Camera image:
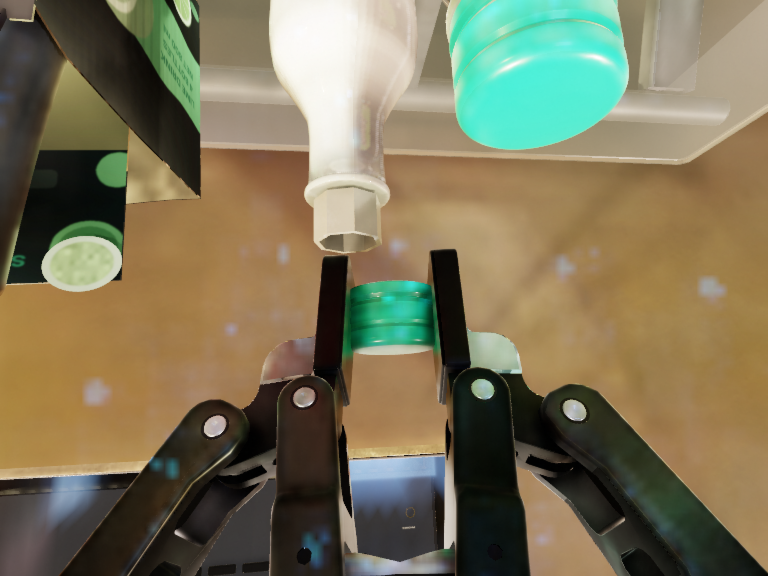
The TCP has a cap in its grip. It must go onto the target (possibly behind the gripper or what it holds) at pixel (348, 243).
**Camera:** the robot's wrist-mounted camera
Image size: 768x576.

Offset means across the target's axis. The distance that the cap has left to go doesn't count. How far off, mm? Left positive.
-12.1 mm
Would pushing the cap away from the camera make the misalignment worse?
No
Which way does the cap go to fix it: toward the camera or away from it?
Away from the camera, 2.1 mm.
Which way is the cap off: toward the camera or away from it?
Toward the camera, 2.1 mm.
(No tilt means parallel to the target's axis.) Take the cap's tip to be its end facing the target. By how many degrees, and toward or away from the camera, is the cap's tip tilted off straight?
2 degrees, away from the camera.
